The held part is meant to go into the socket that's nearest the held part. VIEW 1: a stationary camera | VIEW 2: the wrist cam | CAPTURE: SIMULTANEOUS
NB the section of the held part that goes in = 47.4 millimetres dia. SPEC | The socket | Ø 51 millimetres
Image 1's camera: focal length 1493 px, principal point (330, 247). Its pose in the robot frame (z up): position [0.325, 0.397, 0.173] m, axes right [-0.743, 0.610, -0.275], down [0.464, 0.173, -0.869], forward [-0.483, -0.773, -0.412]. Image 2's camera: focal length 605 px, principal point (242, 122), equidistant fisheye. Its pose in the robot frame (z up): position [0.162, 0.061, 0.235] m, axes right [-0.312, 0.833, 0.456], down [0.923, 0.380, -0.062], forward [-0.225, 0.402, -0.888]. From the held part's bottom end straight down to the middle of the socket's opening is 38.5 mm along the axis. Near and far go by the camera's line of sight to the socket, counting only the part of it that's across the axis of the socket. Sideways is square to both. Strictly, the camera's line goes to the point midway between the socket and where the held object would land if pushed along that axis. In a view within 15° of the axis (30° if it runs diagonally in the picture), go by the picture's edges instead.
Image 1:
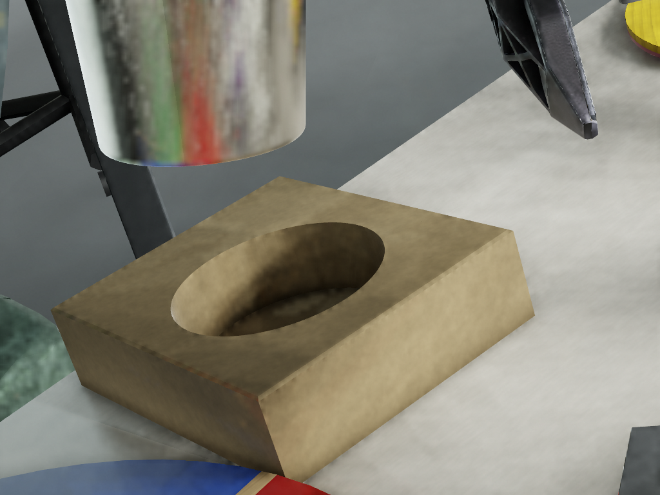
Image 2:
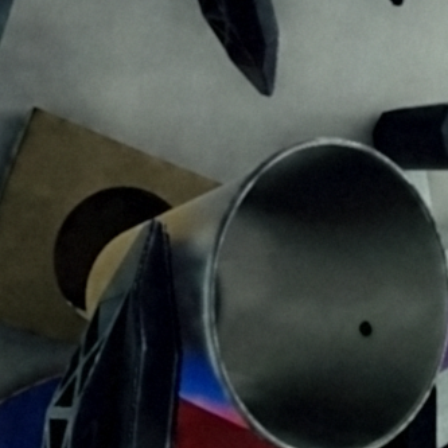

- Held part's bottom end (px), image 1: (203, 138)
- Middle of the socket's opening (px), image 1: (277, 276)
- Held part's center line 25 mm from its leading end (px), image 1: (190, 23)
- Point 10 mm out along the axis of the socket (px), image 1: (264, 238)
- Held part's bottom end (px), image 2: (156, 300)
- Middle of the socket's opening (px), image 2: (124, 258)
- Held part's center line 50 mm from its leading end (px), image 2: (252, 301)
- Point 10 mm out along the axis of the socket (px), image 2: (132, 262)
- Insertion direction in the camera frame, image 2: [-0.46, 0.06, 0.89]
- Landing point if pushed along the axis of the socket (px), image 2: (120, 277)
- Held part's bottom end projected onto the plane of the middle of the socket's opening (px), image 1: (256, 291)
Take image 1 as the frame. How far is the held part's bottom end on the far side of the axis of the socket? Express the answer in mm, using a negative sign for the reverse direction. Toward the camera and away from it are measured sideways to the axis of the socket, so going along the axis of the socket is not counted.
-4
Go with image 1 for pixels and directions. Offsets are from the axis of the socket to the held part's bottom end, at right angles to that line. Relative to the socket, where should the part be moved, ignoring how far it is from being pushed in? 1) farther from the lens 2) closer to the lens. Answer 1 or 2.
1
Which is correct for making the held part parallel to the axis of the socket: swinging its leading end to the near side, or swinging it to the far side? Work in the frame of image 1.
Far side
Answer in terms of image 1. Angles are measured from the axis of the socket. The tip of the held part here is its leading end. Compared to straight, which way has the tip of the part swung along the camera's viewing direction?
Toward the camera
